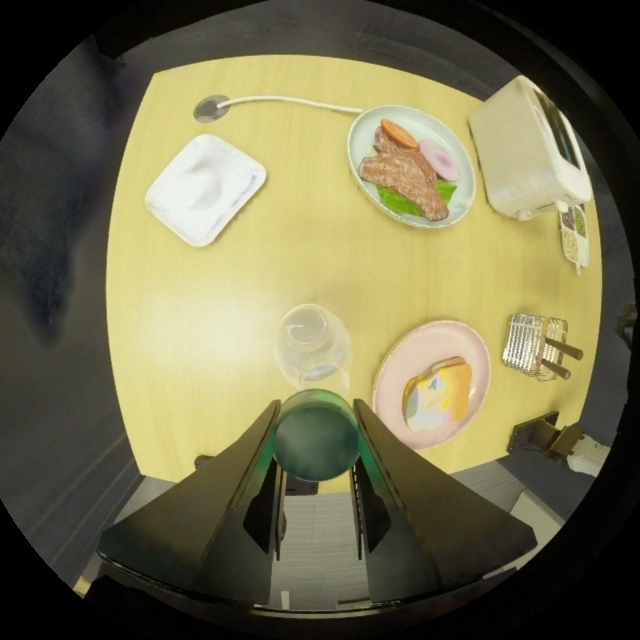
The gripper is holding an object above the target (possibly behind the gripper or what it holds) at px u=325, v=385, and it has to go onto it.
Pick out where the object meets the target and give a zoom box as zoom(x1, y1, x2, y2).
zoom(210, 320, 370, 480)
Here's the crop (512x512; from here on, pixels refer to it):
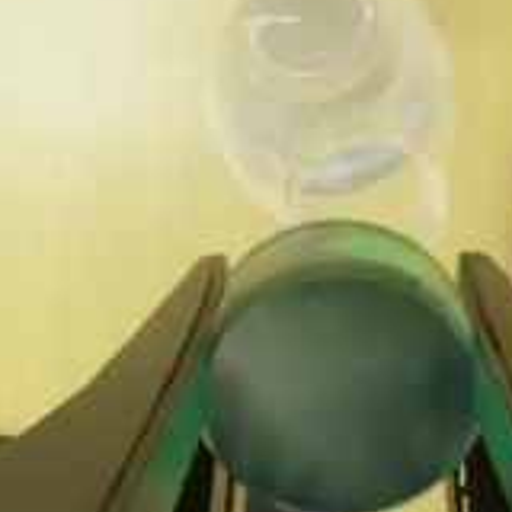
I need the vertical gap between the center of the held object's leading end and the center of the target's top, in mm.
26.5 mm
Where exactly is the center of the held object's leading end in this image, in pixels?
[338, 344]
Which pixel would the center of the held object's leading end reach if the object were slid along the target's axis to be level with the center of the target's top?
[323, 255]
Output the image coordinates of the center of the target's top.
[369, 210]
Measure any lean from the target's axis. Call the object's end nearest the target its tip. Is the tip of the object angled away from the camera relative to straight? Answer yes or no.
yes
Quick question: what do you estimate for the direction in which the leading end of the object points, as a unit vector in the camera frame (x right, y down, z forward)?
[-0.03, 0.08, 1.00]
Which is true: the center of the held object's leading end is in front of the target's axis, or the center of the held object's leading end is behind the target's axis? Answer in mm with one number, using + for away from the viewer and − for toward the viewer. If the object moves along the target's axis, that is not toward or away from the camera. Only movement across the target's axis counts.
5.4
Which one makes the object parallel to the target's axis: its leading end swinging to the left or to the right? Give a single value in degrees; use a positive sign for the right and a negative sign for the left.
-1
